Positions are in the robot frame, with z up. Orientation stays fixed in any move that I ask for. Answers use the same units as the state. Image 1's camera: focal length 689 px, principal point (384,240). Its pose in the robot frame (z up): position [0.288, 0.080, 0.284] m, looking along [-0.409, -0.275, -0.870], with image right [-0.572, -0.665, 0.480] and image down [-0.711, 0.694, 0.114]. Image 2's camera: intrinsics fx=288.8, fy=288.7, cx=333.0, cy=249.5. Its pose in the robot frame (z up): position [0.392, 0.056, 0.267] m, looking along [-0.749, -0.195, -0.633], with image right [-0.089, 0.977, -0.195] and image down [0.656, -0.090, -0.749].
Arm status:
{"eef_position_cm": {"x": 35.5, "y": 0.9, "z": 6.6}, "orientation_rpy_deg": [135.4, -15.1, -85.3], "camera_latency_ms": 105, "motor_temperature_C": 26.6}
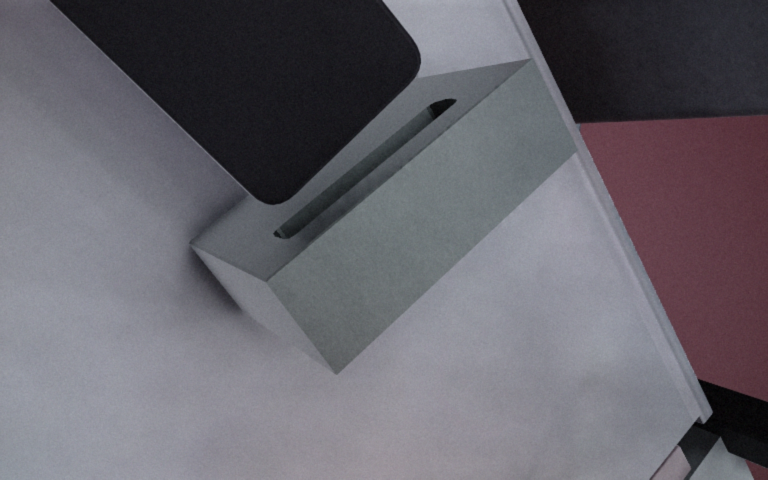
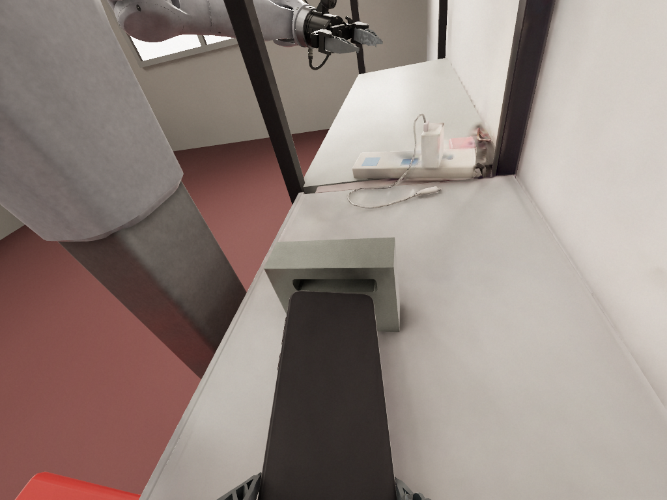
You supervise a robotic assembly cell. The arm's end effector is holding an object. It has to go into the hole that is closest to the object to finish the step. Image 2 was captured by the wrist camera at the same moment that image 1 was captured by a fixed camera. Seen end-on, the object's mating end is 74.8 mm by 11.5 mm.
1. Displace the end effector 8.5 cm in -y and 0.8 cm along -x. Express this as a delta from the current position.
{"x": -0.8, "y": -8.5, "z": 0.0}
